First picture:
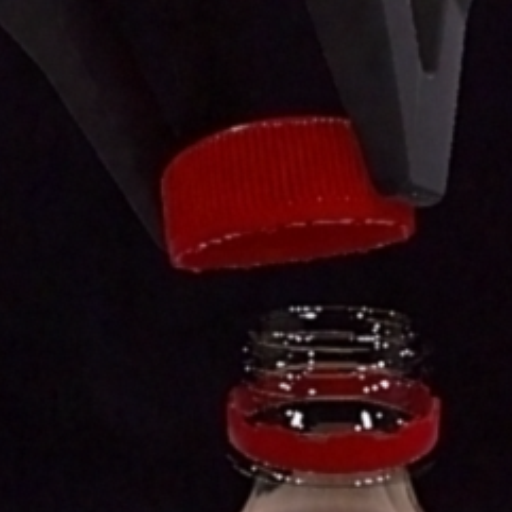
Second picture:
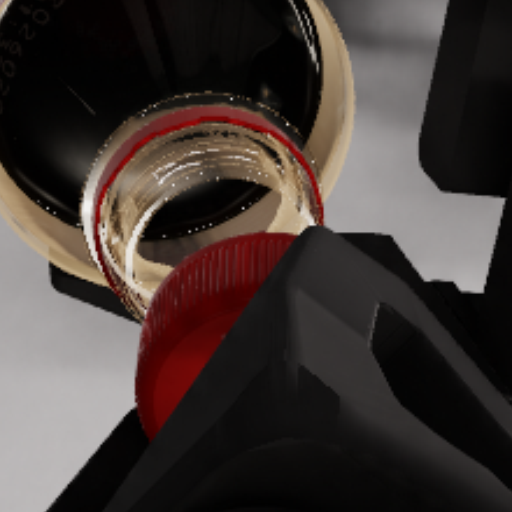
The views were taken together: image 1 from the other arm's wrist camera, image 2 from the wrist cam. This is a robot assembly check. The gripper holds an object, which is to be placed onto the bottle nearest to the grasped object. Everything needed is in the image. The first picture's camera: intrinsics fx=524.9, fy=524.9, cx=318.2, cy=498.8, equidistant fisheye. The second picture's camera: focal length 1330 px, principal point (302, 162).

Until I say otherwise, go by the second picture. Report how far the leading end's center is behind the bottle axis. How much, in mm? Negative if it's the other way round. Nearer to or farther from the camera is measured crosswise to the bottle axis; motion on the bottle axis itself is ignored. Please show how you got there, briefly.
The second picture: leading end at (269, 340), bottle at (224, 263)
The first picture: leading end at (293, 249), bottle at (334, 319)
Let g be the gap along the axis, d the offset away from the second picture's camera, and s the offset to the right in the second picture
s ≈ 1.7 mm
In the second picture it looks 10.3 mm out along the axis: 0.44 g + 0.9 d - 0.01 s = 10.3
In the first picture it looks 8.8 mm out along the axis: 0.99 g - 0.08 d - 0.14 s = 8.8
Solving: g = 9.7 mm, d = 6.7 mm
So: 6.7

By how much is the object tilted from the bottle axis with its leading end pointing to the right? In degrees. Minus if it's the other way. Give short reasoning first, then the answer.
Leading end at (269, 340)
10 mm back along its center line: (269, 391)
If it were straight, that would be at (286, 382)
The difference has a component of 19.2 px to the left
At about 9.1 px/mm, that's 19.2 / 9.1 = 2.1 mm
Its back end leans asin(2.1 / 10) = 12° that way, so its leading end points to the right
So: 12

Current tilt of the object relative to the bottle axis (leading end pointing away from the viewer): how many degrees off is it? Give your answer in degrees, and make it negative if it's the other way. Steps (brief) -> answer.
Leading end at (269, 340)
10 mm back along its center line: (269, 391)
If it were straight, that would be at (286, 382)
The difference has a component of 2.5 px away from the viewer
At about 7.78 px/mm, that's 2.5 / 7.78 = 0.3 mm
Its back end leans asin(0.3 / 10) = 2° that way, so its leading end points toward the viewer
So: -2
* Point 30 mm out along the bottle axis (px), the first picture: (335, 101)
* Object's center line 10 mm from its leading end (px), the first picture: (283, 174)
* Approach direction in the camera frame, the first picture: [0.00, 0.87, 0.49]
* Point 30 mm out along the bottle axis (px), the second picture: (270, 386)
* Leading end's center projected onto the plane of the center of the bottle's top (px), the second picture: (254, 303)
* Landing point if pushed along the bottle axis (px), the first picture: (294, 325)

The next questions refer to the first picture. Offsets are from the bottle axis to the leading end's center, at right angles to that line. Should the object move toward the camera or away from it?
away
